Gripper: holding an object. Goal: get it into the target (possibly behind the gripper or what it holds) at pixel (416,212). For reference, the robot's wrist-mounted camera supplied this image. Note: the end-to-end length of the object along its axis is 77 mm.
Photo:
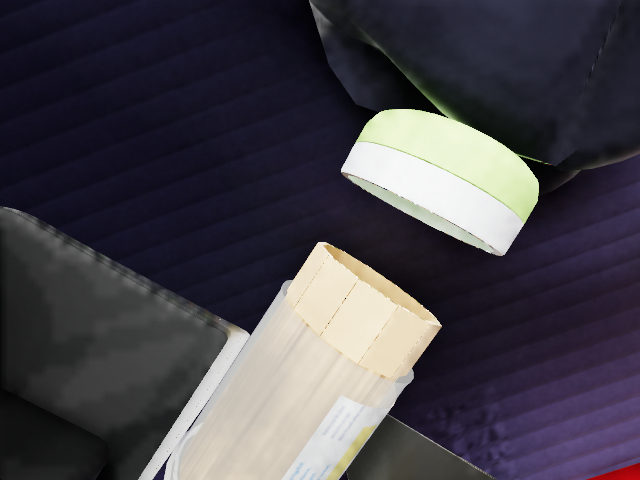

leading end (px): [377, 280]
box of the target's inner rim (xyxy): [347, 176, 493, 251]
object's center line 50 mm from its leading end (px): [282, 419]
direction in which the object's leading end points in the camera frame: [0.54, -0.83, -0.11]
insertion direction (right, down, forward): [0.47, -0.87, -0.14]
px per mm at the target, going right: 3.9
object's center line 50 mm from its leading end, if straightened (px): [294, 422]
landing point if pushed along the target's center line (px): [416, 213]
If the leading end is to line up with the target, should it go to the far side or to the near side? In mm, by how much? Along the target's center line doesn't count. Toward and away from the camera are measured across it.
Can't tell exactly from this view: probably between 8.0 mm to the near side and 7.0 mm to the far side. A closer look or another angle would help.
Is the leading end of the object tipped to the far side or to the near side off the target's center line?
far side
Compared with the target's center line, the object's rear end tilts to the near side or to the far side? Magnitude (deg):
near side, 3 degrees
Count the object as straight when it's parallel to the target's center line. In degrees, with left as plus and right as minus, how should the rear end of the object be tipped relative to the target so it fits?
-4°
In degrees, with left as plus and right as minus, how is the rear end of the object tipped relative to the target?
+4°
